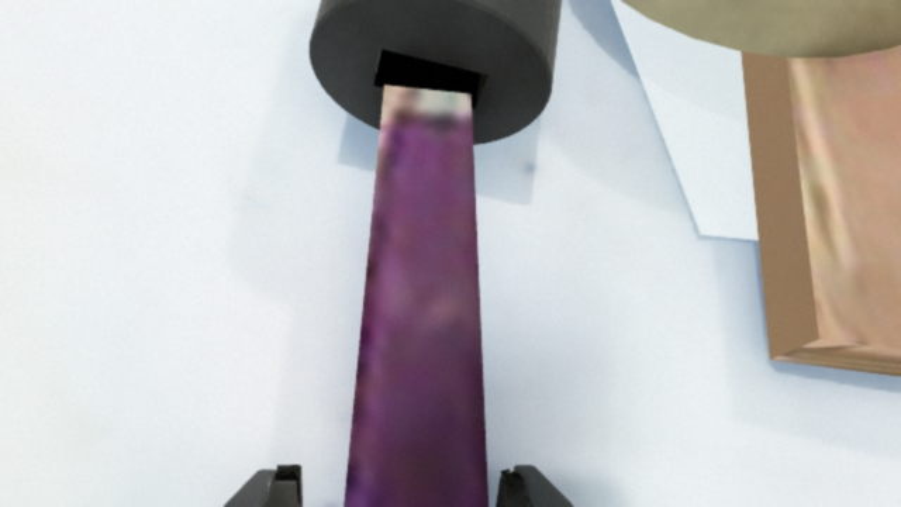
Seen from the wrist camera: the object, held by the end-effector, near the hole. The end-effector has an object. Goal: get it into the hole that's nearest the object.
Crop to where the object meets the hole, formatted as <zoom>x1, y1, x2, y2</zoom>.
<zoom>230, 0, 670, 440</zoom>
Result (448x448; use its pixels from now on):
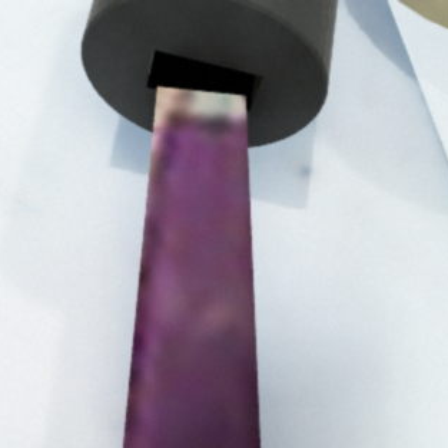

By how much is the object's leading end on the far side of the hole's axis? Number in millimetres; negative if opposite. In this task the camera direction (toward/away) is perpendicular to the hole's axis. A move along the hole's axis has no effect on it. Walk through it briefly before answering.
Leading end at [200, 106], hole at [203, 82]
Gap along the axis ≈ 2.3 mm
Pushed straight in, it lands at [202, 94]
Its miss has a component of 11.9 px further from the camera
Scale that way ≈ 3.72 px/mm
Offset = 11.9 / 3.72 = 3.2 mm
So: +3.2

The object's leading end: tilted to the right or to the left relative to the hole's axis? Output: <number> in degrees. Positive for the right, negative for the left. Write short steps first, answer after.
Leading end at [200, 106]
50 mm back along its center line: [191, 418]
If it were straight, that would be at [141, 415]
The difference has a component of 49.2 px to the right
At about 7.48 px/mm, that's 49.2 / 7.48 = 6.6 mm
Its back end leans asin(6.6 / 50) = 8° that way, so its leading end points to the left
So: -8

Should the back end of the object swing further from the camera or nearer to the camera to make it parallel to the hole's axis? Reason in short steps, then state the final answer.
If it were straight, the object would be seen about 56° from end-on
It's seen about 55° from end-on
Its back end leans 56 - 55 = 1° nearer to the camera, so its leading end points further from the camera
So: Further

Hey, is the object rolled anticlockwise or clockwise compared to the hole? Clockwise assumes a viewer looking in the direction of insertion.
Anticlockwise

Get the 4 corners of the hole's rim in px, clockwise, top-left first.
[152, 49], [263, 76], [249, 111], [146, 87]

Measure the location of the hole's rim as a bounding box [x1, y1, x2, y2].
[146, 49, 263, 111]

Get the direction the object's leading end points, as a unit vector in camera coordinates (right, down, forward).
[0.01, -0.91, 0.41]

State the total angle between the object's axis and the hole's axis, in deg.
8 degrees
